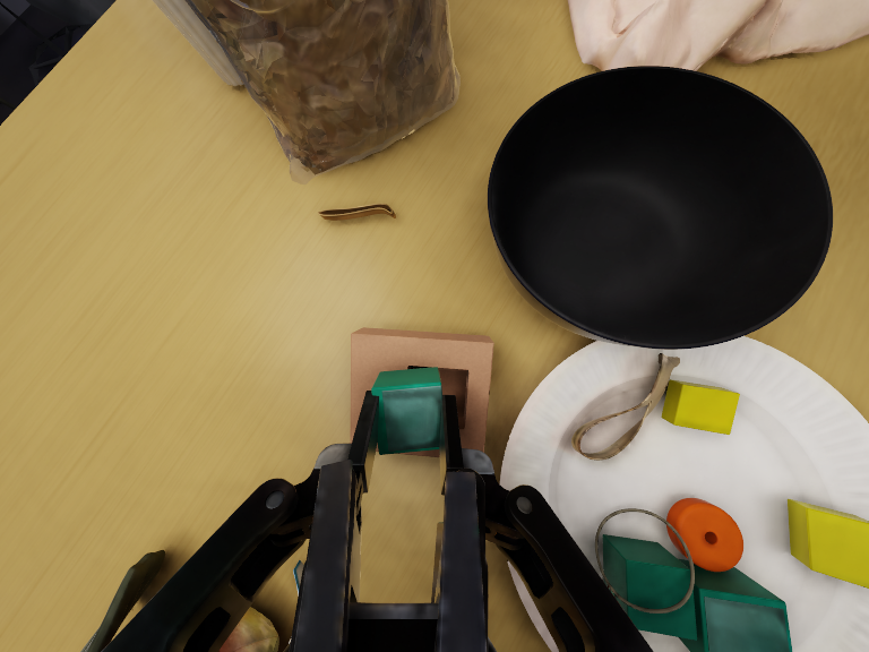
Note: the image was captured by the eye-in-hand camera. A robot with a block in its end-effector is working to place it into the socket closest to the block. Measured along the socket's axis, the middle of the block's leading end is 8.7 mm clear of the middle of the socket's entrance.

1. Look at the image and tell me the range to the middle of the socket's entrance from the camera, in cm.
16.8 cm

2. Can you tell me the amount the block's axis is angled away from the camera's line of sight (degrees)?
24 deg

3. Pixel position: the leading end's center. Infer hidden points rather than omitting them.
(411,397)

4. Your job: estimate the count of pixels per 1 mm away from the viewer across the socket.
1.6

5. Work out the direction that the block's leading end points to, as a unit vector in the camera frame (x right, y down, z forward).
[-0.05, -0.15, 0.99]

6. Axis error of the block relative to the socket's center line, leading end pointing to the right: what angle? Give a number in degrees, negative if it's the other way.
-6

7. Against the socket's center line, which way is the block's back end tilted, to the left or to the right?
Right

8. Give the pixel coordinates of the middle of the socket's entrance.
(436,397)

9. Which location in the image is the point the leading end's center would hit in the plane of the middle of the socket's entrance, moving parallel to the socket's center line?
(413,391)

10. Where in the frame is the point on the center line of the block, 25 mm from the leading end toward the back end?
(409,419)

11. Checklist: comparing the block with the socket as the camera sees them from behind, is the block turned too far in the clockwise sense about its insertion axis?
No

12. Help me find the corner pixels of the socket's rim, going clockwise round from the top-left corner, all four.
(407,365), (469,369), (464,429), (405,424)

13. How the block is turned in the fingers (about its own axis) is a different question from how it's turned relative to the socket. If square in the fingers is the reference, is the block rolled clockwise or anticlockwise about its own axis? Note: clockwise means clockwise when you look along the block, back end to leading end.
Anticlockwise
